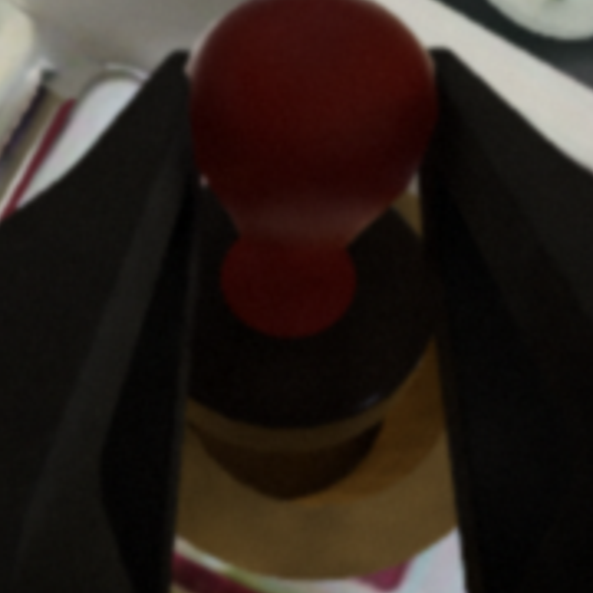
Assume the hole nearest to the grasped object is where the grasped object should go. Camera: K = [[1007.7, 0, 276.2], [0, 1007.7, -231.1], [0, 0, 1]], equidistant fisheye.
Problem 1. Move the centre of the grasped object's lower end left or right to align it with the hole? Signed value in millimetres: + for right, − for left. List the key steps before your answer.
Leading end at x=282, y=323, hole at x=321, y=368
Gap along the axis ≈ 8.9 mm
Pushed straight in, it lands at x=270, y=331
Its miss has a component of 50.9 px left
Scale that way ≈ 6.04 px/mm
Offset = 50.9 / 6.04 = 8.4 mm
Answer: 8.4
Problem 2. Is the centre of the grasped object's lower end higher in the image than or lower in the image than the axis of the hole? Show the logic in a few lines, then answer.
Leading end at x=282, y=323, hole at x=321, y=368
Gap along the axis ≈ 8.9 mm
Pushed straight in, it lands at x=270, y=331
Its miss has a component of 36.1 px up in the image
Scale that way ≈ 5.82 px/mm
Offset = 36.1 / 5.82 = 6.2 mm
Answer: Higher
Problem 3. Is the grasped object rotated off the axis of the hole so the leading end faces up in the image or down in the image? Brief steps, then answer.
Leading end at x=282, y=323
50 mm back along its center line: x=304, y=154
If it were straight, that would be at x=380, y=255
The difference has a component of 103.6 px up in the image
At about 8.33 px/mm, that's 103.6 / 8.33 = 12.4 mm
Its rear end leans asin(12.4 / 50) = 14° that way, so its leading end points down in the image
Answer: Down
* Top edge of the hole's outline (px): x=319, y=234
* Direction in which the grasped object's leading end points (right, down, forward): [-0.05, 0.82, 0.58]
